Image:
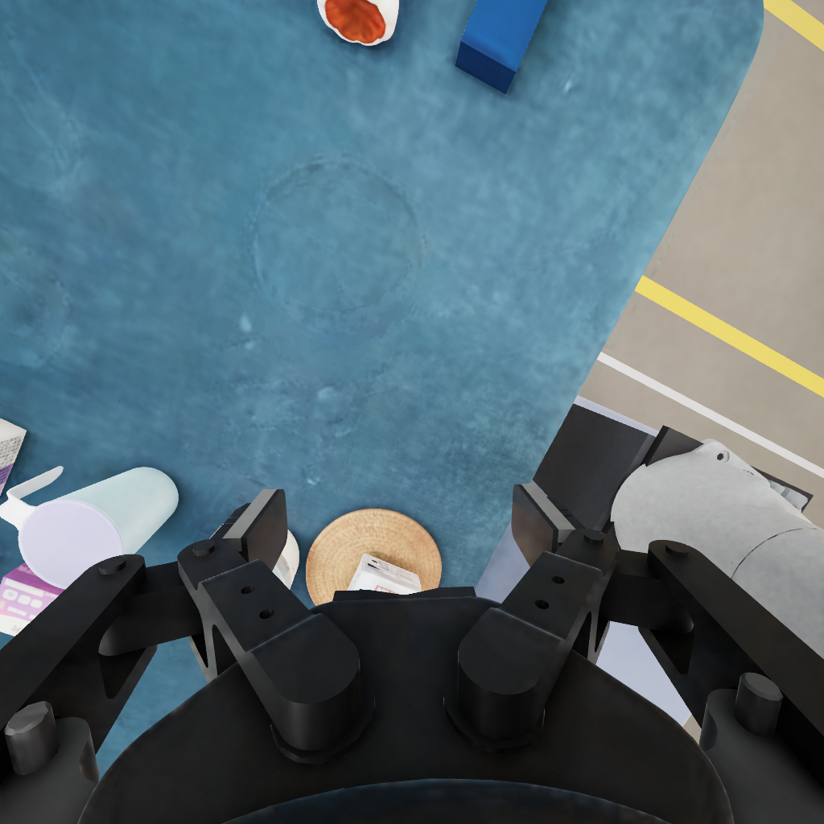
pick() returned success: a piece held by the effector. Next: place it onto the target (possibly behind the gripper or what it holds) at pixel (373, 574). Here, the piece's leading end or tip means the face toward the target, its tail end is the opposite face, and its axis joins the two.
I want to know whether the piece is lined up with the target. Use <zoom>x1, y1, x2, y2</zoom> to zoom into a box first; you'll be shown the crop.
<zoom>260, 400, 560, 700</zoom>
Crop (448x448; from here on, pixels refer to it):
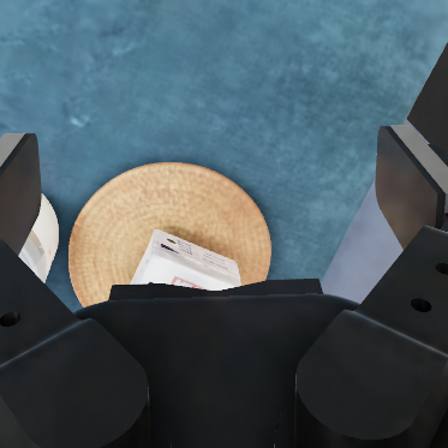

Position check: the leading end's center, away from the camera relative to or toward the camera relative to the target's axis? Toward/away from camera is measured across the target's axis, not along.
away

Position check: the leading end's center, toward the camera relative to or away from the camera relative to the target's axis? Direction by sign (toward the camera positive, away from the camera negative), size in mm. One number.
-22.8

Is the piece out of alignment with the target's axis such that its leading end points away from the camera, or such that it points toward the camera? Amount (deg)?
away, 8°

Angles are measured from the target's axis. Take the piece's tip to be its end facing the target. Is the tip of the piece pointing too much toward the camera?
No
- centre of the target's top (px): (169, 260)
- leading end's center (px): (165, 309)
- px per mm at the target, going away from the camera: 1.2
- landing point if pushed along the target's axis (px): (166, 287)
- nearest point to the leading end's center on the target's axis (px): (168, 281)
